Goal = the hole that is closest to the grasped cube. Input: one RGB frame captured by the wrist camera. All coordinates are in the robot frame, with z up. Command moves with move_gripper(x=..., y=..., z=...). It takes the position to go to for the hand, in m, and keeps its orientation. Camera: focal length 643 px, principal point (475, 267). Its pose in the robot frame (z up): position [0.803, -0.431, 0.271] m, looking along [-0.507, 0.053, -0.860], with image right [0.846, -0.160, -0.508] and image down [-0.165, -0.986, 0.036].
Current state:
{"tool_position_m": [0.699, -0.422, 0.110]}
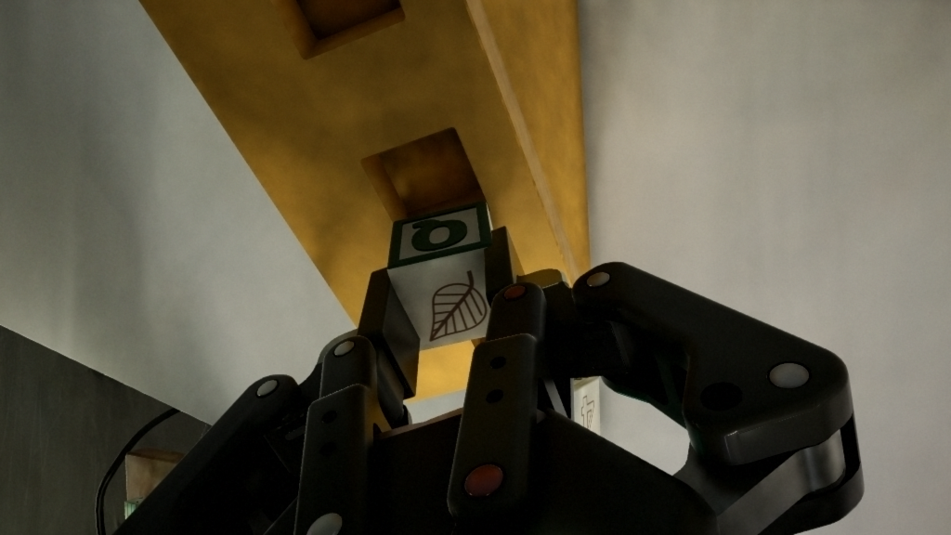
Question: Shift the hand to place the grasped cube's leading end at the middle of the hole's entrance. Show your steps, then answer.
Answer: Now at [0.699, -0.422, 0.110]
Move by [-0.005, 0.022, 0.000]
x: 0.699 - 0.005 = 0.694
y: -0.422 + 0.022 = -0.400
z: 0.110 + 0.000 = 0.110
Final answer: move_gripper(x=0.694, y=-0.400, z=0.110)
